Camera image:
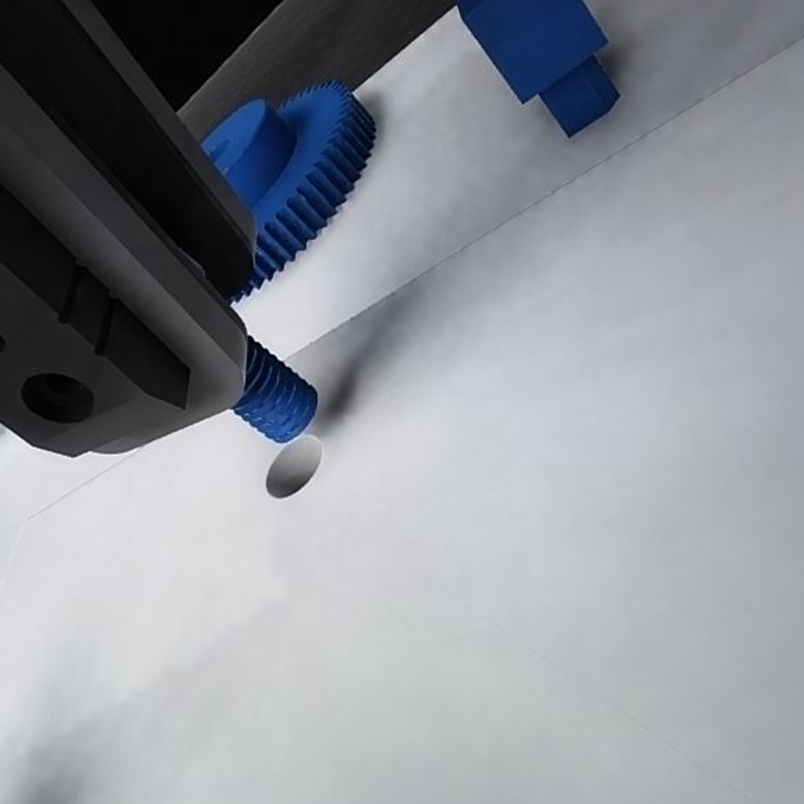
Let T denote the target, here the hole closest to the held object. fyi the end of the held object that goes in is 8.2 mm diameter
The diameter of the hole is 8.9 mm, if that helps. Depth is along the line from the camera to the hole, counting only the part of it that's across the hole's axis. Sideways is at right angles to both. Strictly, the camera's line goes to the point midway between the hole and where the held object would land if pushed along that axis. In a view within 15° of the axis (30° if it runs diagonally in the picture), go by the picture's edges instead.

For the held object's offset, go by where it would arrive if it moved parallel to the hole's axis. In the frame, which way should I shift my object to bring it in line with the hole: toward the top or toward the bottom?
bottom
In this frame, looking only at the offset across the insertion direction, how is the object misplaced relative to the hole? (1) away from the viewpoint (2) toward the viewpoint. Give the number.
2
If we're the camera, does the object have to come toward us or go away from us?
away from us
